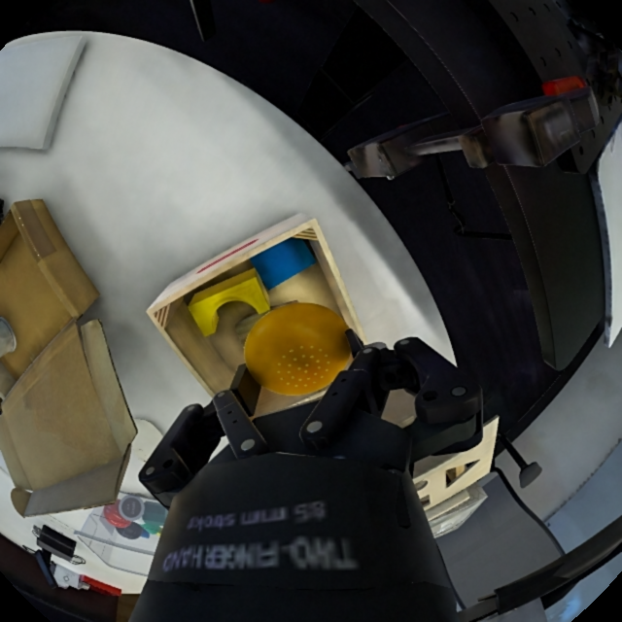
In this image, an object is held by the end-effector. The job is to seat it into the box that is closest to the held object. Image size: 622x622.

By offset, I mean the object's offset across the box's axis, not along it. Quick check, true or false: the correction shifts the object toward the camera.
False
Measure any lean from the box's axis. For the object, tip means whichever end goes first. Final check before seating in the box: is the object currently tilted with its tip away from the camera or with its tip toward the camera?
It is tilted with its tip 6° toward the camera.
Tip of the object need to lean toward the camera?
No
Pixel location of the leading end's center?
(297, 348)
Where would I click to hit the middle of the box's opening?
(269, 344)
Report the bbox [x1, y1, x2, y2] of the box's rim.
[152, 226, 372, 426]
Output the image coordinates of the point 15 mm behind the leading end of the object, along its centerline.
(302, 362)
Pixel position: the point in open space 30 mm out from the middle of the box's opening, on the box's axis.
(272, 368)
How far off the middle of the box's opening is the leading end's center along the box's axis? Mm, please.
15.0 mm
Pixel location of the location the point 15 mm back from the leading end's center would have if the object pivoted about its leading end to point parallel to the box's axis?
(301, 360)
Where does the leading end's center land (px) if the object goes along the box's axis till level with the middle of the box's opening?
(294, 337)
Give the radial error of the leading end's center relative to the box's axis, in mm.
18.5
